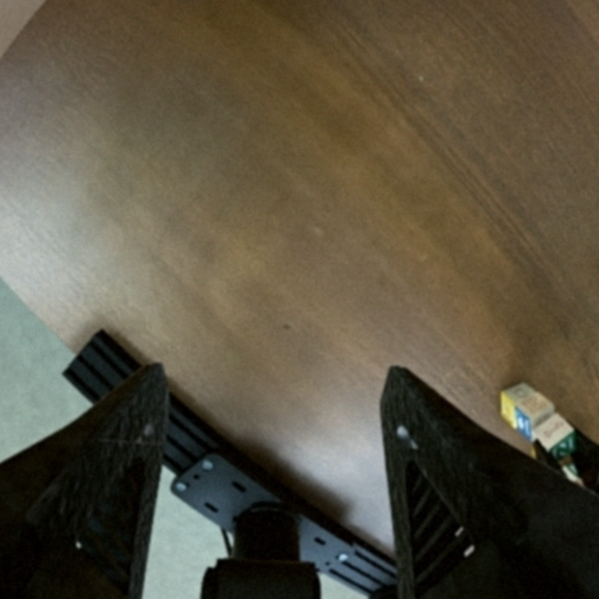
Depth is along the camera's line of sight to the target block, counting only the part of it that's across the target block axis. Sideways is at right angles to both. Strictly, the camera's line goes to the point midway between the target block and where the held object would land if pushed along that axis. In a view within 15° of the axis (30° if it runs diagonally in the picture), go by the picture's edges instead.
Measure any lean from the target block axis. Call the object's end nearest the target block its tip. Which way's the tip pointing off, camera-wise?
Toward the camera.

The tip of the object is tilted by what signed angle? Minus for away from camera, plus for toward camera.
+6°

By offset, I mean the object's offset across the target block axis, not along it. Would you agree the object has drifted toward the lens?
No

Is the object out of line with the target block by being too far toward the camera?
No

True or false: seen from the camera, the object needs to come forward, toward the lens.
True

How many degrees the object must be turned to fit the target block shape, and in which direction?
8° clockwise

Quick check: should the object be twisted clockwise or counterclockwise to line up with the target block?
clockwise

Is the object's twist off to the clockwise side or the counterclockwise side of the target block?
counterclockwise

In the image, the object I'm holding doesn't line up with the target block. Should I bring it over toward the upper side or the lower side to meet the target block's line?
upper

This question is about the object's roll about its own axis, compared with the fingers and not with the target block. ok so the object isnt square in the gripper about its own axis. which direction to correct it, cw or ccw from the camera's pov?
cw

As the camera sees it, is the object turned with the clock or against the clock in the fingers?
against

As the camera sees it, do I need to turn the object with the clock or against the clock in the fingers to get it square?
with
